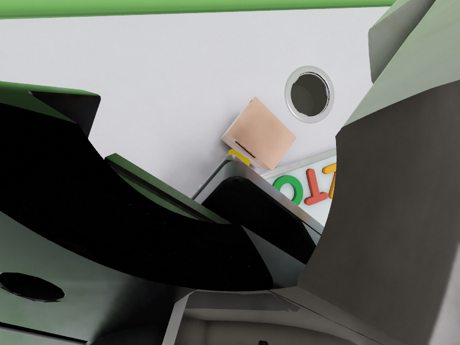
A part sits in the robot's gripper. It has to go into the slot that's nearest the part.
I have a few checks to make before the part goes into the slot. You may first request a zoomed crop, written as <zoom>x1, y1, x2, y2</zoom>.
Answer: <zoom>190, 100, 290, 200</zoom>
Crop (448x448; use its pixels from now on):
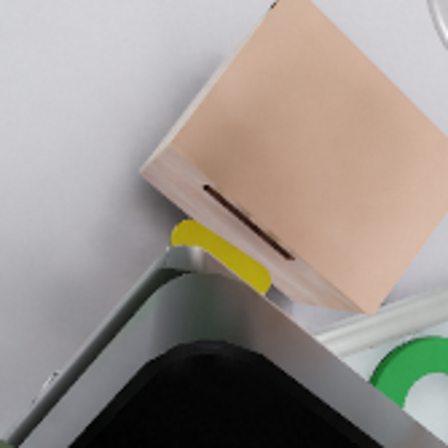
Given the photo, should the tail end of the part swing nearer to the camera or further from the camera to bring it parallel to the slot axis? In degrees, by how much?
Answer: 10.7° further
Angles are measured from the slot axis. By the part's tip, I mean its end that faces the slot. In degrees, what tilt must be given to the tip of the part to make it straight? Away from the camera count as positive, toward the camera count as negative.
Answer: -10.7°
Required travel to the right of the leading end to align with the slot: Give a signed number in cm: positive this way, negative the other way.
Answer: 0.03
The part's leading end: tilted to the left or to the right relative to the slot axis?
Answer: left
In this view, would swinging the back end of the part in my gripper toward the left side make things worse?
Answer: No
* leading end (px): (230, 245)
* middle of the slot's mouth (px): (249, 223)
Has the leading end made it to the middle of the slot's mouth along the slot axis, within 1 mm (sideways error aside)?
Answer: no
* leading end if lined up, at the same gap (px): (233, 244)
